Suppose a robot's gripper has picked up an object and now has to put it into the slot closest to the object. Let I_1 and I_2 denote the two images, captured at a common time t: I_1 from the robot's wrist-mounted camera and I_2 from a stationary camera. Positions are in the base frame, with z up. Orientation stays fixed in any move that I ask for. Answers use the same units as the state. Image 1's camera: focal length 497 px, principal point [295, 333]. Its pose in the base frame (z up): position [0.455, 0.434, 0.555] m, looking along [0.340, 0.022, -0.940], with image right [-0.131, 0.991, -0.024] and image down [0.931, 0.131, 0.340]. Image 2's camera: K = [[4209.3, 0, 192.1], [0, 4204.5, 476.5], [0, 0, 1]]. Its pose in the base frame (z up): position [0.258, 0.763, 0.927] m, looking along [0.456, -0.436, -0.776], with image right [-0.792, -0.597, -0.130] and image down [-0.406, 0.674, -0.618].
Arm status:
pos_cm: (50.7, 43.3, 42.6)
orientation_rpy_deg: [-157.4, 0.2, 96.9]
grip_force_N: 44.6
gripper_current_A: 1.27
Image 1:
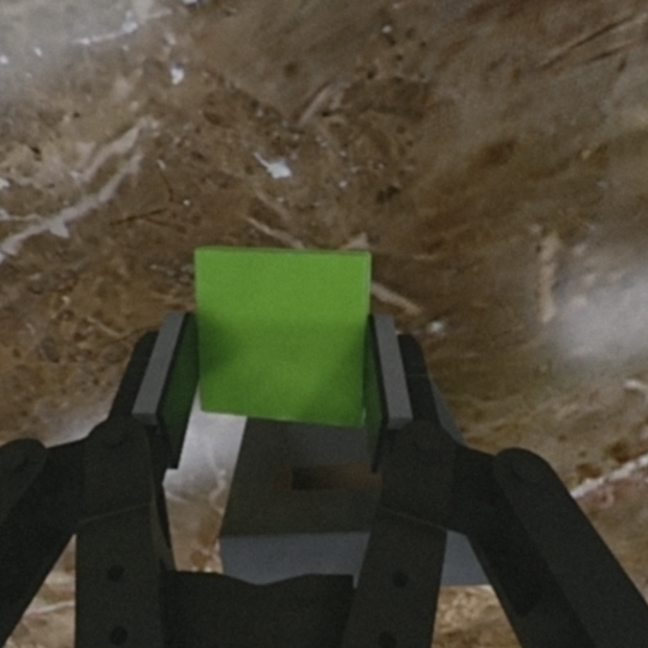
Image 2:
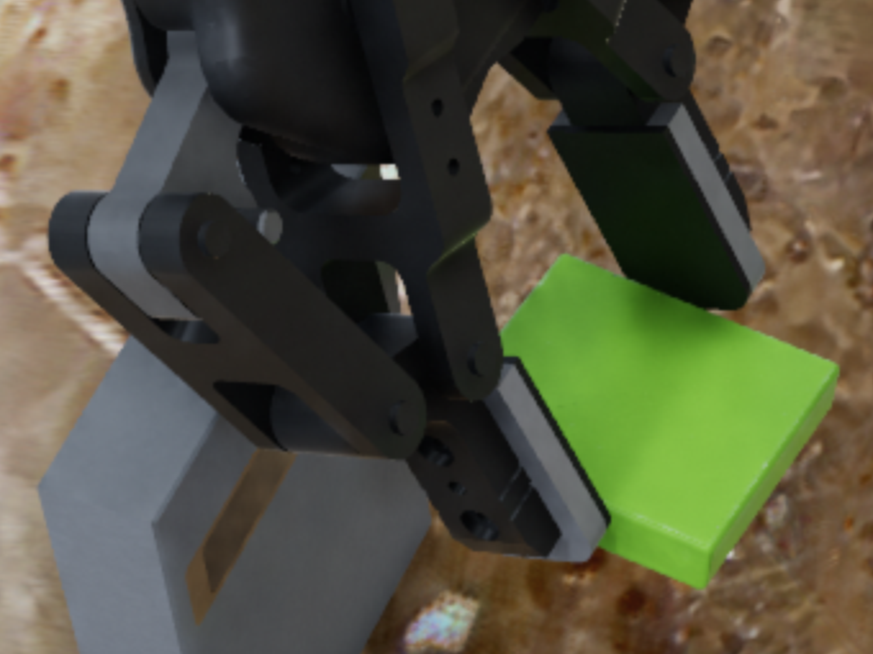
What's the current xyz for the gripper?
(50.7, 43.3, 42.6)

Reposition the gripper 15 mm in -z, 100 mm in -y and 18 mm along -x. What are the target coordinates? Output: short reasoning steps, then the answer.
Now at (50.7, 43.3, 42.6)
Move by (-1.8, -10.0, -1.5)
x: 50.7 - 1.8 = 48.9
y: 43.3 - 10.0 = 33.3
z: 42.6 - 1.5 = 41.1
Answer: (48.9, 33.3, 41.1)
